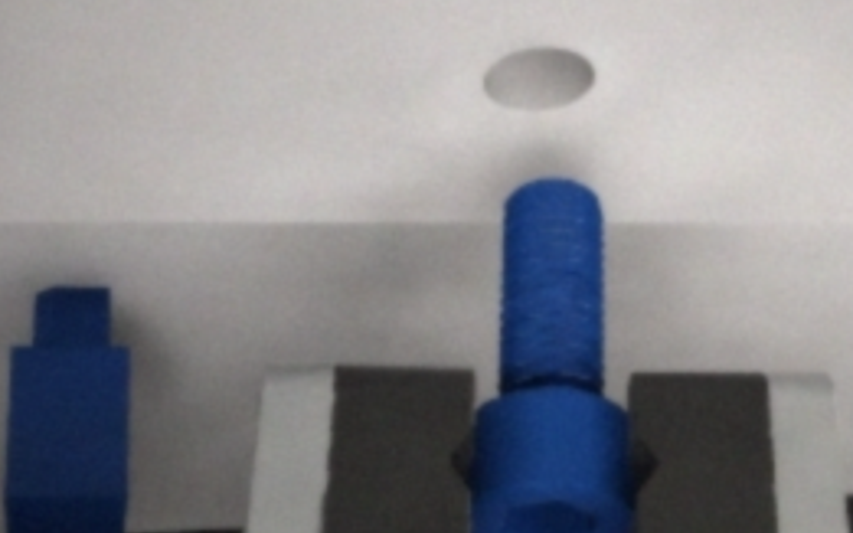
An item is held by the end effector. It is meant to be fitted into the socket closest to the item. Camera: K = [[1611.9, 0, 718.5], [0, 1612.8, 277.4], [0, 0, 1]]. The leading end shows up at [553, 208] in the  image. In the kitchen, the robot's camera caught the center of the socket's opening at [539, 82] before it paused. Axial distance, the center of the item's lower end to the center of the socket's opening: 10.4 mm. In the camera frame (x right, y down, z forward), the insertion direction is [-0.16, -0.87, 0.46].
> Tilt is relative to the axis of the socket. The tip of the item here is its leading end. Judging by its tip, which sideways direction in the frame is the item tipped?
Right
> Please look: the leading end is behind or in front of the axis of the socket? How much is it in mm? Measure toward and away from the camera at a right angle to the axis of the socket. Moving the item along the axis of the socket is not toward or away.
Behind, 3.0 mm
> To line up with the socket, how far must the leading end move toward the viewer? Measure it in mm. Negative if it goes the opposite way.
3.0
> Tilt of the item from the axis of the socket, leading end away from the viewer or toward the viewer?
Away
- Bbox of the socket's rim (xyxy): [485, 49, 593, 113]
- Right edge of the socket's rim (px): [593, 76]
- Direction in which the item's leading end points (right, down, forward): [-0.05, -0.83, 0.56]
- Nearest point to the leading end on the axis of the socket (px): [553, 189]
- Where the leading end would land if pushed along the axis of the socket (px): [540, 103]
